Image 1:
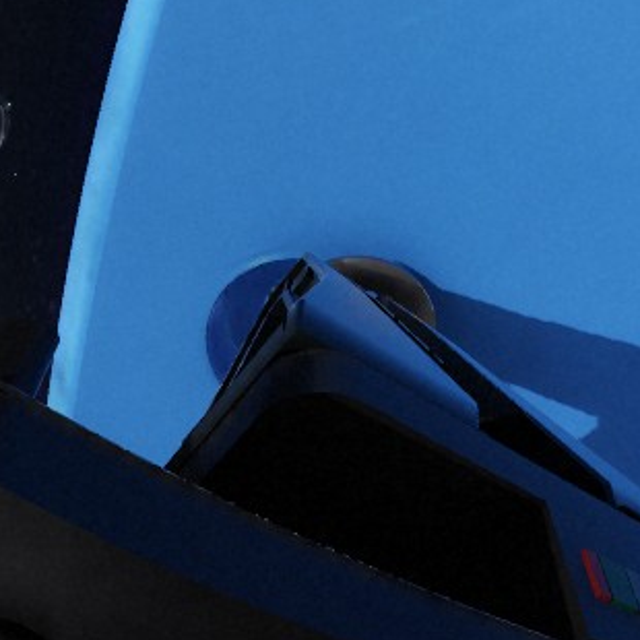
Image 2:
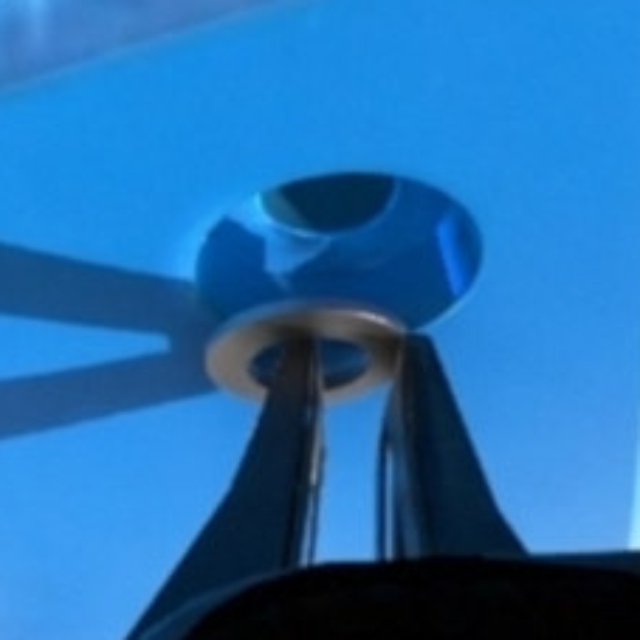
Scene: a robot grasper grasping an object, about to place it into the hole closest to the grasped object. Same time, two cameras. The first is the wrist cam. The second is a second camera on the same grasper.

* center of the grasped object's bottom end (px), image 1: (358, 326)
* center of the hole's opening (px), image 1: (302, 350)
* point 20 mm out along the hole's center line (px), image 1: (287, 404)
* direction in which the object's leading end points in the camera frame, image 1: [-0.01, -0.38, 0.92]
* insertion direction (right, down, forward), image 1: [0.04, -0.42, 0.91]
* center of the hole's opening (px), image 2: (339, 274)
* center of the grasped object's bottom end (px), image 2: (307, 350)
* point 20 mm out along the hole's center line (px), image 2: (359, 400)
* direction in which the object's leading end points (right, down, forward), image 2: [-0.14, -0.72, 0.68]
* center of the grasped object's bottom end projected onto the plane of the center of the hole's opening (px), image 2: (305, 329)
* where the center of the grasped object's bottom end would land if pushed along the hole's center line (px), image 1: (359, 317)
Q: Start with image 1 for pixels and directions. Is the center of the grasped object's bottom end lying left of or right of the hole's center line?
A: right
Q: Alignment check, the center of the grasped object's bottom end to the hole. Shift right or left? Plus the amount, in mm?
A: left, 10.0 mm
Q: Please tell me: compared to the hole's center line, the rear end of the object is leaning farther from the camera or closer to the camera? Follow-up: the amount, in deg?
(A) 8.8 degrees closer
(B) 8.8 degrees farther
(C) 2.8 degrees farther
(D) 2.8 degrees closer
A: D
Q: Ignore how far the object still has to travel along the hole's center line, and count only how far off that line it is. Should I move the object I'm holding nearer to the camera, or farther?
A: I should move it farther.
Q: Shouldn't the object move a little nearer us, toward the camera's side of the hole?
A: No
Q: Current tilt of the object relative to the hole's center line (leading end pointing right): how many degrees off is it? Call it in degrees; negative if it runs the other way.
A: -2.4
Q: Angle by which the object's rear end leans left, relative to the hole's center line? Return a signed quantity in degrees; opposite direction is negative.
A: -2.4
